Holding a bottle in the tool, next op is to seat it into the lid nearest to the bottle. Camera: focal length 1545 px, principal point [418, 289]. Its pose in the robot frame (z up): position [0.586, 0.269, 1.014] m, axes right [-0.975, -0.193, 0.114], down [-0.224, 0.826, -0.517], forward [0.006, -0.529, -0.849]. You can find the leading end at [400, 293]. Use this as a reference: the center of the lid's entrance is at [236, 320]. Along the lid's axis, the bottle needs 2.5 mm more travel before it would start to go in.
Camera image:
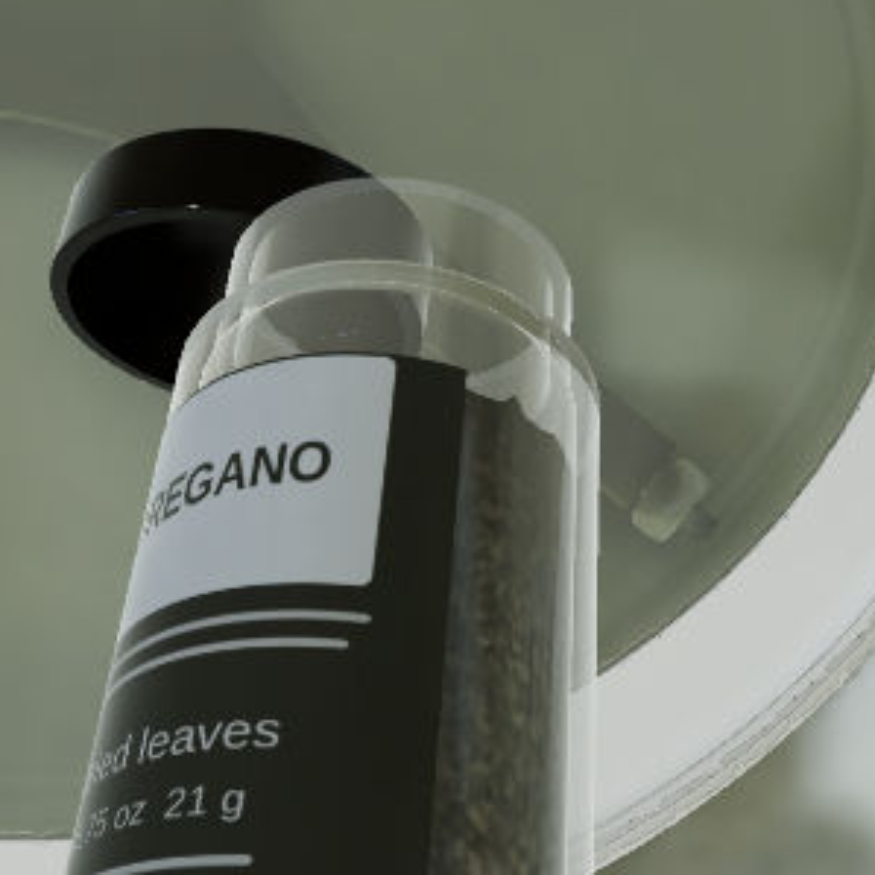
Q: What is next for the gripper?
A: Tilt the bottle's rear end 6° further from the camera, pivoting on its leading end. Shift the bottle 17.9 mm to the left and 15.9 mm further from the camera. Then push it straight in.
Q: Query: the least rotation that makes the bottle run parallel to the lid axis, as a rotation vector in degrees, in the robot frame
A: [-6, 0, -1]
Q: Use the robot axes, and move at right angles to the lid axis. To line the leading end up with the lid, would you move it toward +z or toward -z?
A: -z
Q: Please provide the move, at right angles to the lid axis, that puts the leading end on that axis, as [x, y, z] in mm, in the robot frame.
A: [18.3, 1.8, -15.3]
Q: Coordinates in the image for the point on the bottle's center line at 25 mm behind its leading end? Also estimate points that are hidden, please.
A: [378, 488]
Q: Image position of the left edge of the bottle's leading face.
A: [231, 265]
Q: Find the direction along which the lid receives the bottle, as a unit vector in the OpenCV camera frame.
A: [0.11, -0.83, 0.54]
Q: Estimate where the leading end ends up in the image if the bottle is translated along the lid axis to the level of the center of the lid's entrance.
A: [403, 274]
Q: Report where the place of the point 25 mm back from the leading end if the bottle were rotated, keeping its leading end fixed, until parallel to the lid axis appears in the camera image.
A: [371, 499]
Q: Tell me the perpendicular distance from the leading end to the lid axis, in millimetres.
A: 23.9 mm
